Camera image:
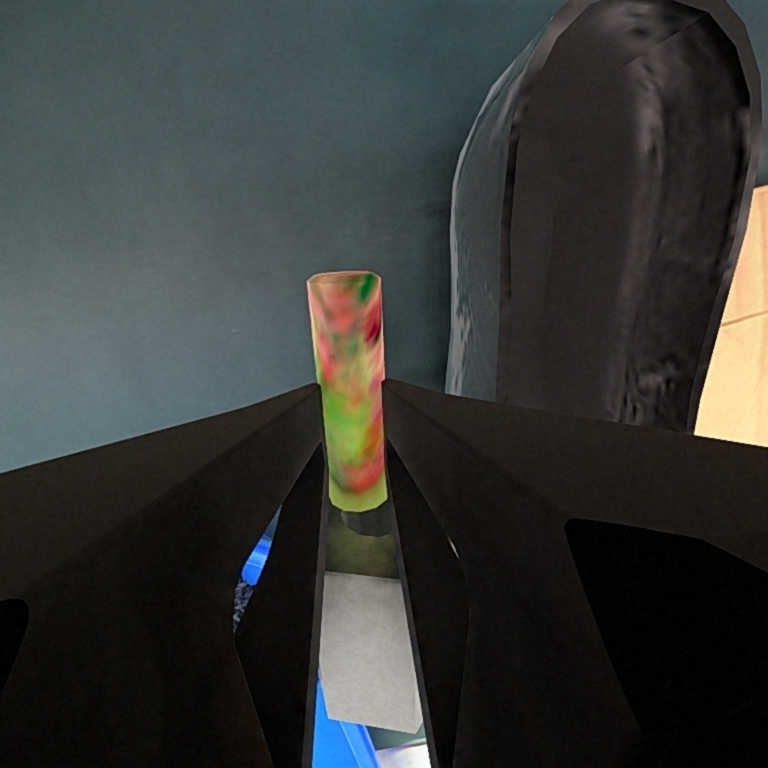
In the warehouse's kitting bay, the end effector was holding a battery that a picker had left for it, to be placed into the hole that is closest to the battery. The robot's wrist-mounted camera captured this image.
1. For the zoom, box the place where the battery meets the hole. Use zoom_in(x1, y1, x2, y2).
zoom_in(160, 240, 530, 610)
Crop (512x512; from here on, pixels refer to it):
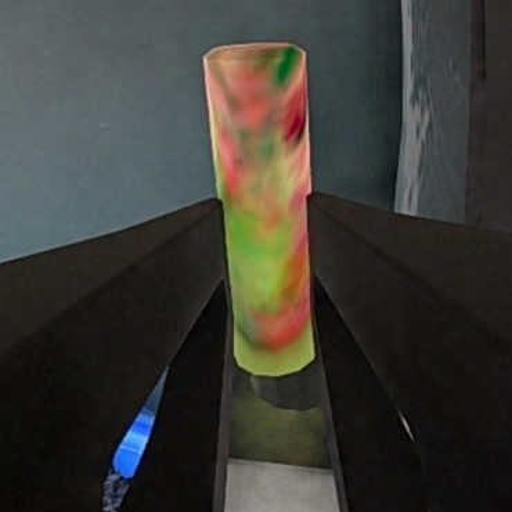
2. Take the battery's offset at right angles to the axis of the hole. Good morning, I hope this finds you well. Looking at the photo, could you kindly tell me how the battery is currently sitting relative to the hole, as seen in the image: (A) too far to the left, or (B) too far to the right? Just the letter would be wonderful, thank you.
A
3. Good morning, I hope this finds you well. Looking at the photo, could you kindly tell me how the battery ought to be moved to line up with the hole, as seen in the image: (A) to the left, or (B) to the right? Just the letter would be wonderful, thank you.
B
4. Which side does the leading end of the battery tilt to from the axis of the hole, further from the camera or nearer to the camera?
Nearer
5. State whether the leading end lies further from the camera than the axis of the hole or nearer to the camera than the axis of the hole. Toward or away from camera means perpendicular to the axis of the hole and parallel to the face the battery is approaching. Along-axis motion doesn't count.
Further
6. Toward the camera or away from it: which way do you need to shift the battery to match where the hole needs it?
Toward
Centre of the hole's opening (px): (299, 374)
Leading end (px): (276, 354)
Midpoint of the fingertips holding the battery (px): (267, 232)
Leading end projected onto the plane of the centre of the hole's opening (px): (277, 370)
